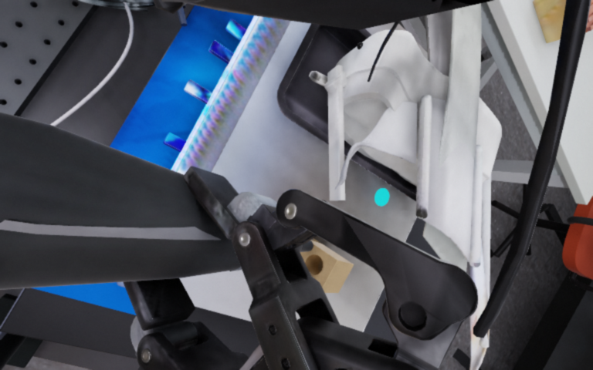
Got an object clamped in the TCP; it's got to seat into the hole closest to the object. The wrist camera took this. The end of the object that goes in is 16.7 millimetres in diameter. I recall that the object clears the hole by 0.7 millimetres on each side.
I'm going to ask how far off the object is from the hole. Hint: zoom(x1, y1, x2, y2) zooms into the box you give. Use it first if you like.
zoom(260, 190, 360, 290)
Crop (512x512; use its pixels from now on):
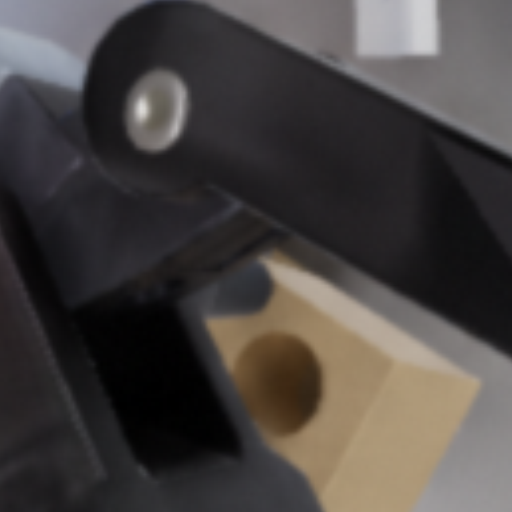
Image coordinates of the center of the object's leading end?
(246, 286)
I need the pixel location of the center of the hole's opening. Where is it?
(275, 384)
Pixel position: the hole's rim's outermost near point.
(321, 396)
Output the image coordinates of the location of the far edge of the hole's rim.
(231, 372)
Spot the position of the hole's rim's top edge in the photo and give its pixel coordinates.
(287, 332)
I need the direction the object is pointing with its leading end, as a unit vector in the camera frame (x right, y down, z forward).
[0.47, 0.25, 0.85]
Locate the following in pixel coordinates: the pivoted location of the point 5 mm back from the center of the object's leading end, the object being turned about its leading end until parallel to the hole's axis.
(232, 282)
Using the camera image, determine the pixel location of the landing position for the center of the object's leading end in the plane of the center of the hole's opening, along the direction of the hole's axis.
(287, 298)
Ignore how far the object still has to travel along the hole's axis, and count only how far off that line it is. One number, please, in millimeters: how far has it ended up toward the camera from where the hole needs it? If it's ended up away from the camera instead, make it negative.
-1.5 mm
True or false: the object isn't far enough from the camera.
False
